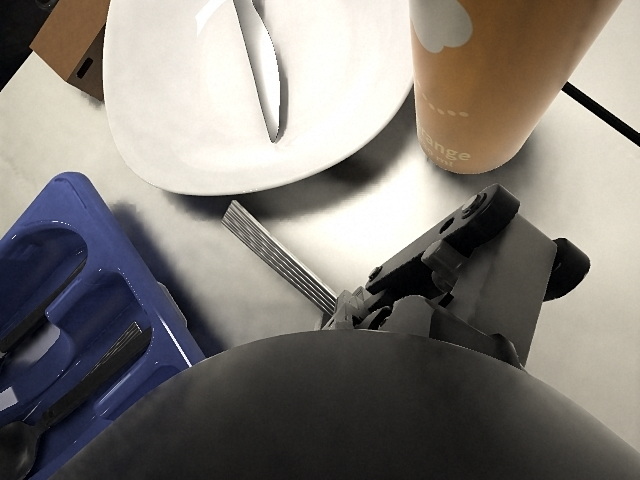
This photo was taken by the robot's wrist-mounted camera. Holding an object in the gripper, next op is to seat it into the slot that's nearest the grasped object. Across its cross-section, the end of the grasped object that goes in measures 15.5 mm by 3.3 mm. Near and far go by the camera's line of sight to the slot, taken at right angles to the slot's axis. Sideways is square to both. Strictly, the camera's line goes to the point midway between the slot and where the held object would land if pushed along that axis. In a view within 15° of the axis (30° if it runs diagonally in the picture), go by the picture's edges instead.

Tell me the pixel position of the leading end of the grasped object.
[227, 210]
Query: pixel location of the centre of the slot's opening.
[84, 68]
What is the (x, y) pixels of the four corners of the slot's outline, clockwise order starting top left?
[87, 56], [94, 60], [81, 79], [75, 75]
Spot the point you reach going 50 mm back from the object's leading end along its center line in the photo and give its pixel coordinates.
[286, 264]
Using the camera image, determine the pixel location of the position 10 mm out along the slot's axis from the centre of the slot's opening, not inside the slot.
[91, 74]
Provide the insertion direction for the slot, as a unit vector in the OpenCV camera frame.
[-0.72, -0.62, 0.30]
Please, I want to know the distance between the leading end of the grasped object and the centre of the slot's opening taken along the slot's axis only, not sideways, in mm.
177.6 mm
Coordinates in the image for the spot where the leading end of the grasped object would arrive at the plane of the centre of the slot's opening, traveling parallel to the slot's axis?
[72, 65]
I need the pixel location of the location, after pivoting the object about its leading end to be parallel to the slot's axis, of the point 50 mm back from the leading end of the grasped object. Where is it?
[287, 266]
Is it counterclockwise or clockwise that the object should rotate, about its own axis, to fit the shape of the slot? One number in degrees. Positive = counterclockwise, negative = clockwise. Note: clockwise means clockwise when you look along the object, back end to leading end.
-11
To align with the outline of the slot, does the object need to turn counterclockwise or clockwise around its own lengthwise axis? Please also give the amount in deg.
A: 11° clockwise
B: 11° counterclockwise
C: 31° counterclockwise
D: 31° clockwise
A
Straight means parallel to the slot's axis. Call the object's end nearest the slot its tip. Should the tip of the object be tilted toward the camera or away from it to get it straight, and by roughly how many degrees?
Toward the camera, 3°
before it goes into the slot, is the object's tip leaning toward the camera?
no
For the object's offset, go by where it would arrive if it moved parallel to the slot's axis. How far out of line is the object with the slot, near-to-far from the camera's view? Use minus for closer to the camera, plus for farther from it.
-6.8 mm
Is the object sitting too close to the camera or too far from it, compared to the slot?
Too close
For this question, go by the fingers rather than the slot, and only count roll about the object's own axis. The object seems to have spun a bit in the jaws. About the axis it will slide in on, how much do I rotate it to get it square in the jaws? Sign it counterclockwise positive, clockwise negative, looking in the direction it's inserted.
-12°
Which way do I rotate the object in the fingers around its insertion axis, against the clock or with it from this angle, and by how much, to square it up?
With the clock, 12°
